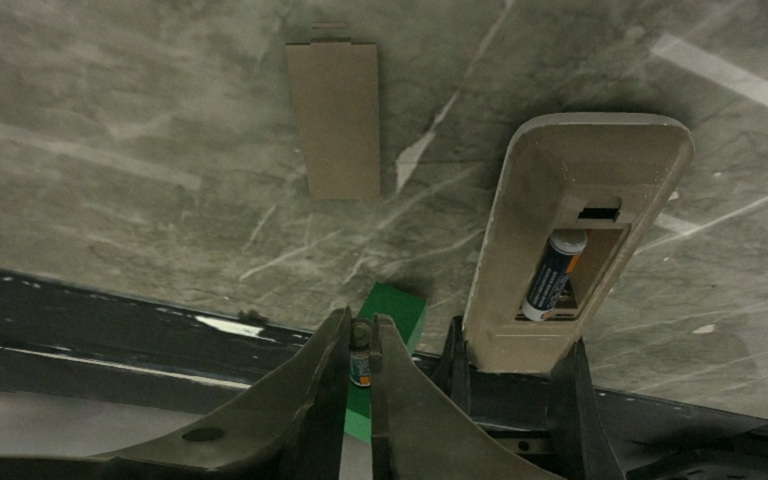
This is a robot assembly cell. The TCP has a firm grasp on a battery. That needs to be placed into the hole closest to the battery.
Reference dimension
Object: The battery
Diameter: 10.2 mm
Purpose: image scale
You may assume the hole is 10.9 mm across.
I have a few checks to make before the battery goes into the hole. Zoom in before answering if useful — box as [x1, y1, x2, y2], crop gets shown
[290, 300, 420, 430]
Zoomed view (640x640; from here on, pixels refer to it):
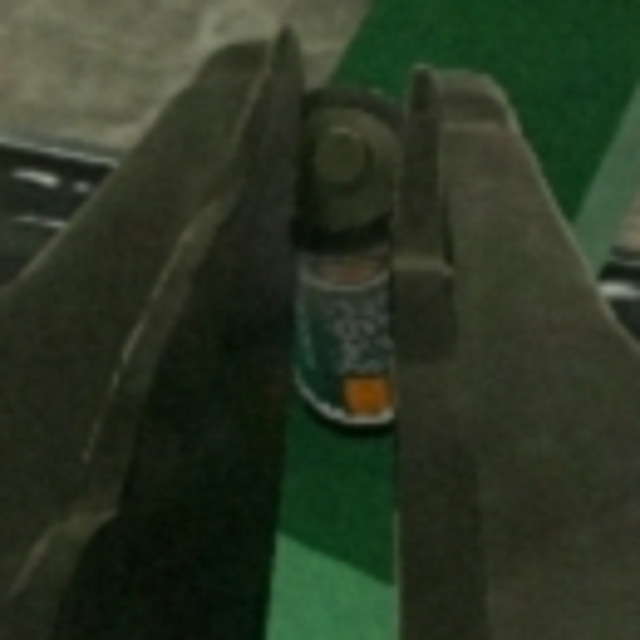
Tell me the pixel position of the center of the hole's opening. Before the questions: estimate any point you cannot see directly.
(365, 367)
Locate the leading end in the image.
(364, 354)
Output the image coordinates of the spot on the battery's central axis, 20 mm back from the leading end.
(354, 276)
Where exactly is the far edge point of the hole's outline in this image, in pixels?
(363, 298)
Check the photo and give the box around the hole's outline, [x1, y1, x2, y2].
[290, 298, 439, 439]
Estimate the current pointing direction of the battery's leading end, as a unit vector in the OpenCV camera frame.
[0.00, 0.49, 0.87]
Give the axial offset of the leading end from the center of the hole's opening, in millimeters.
3.2
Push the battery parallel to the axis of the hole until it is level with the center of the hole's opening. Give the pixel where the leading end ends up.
(365, 372)
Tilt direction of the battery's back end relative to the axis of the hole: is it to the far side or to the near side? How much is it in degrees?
11° to the near side
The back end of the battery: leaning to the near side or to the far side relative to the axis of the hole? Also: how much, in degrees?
11° to the near side
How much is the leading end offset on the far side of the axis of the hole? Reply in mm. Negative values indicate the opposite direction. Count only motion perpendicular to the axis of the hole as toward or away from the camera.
-0.4
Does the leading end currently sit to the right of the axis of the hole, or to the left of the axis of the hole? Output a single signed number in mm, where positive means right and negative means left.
0.0
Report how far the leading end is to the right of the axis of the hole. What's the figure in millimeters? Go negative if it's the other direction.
0.0
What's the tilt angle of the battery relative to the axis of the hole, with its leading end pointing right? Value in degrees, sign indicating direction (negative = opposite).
1
